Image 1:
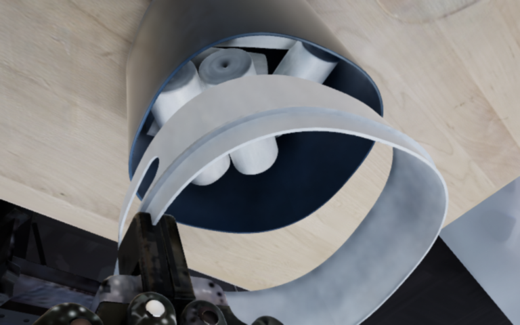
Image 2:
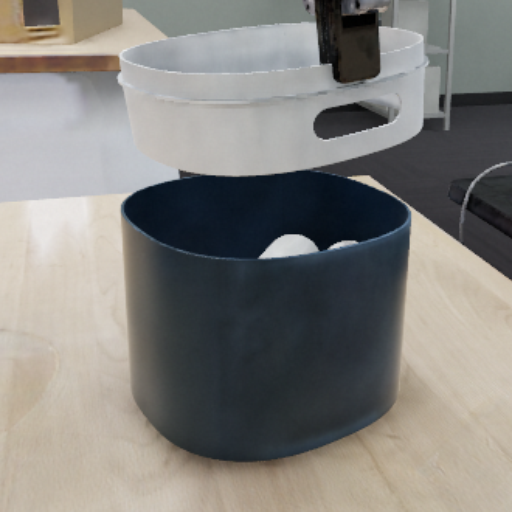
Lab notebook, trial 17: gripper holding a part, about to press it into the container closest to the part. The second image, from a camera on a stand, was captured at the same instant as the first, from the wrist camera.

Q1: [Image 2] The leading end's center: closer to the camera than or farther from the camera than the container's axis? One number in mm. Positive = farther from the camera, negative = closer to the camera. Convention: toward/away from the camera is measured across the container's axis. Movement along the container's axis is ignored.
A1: -8
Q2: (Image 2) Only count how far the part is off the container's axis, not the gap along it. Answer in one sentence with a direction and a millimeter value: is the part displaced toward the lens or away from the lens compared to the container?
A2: It is displaced 8 mm toward the lens.
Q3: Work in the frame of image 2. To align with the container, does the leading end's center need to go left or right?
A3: left
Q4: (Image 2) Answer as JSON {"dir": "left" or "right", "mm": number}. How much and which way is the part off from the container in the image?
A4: {"dir": "right", "mm": 5}
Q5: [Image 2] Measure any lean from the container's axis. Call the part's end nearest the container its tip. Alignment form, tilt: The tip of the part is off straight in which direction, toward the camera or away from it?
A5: The tip is off straight by 3° away from the camera.
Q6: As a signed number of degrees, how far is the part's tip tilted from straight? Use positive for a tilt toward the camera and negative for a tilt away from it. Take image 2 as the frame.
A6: -3°
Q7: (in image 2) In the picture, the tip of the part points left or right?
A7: right
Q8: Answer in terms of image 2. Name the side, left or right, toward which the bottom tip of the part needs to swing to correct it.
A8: left
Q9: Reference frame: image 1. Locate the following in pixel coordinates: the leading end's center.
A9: (263, 203)
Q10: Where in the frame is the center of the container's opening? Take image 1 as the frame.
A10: (259, 151)
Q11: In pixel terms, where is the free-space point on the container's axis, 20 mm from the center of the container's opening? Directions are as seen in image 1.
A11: (269, 176)
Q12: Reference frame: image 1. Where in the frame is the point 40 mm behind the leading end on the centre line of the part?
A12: (293, 267)
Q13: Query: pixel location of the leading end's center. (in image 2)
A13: (278, 129)
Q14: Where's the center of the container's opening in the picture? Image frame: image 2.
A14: (267, 207)
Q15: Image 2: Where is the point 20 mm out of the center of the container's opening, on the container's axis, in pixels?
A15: (267, 168)
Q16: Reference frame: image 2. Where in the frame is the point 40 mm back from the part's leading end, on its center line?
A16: (271, 45)
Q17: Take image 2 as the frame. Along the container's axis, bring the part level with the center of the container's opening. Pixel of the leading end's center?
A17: (278, 212)
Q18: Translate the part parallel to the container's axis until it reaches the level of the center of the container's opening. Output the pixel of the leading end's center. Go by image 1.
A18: (244, 148)
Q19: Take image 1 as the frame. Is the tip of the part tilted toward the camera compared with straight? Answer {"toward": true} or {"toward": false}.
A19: {"toward": false}
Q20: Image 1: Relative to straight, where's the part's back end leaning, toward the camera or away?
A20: It's leaning toward the camera.
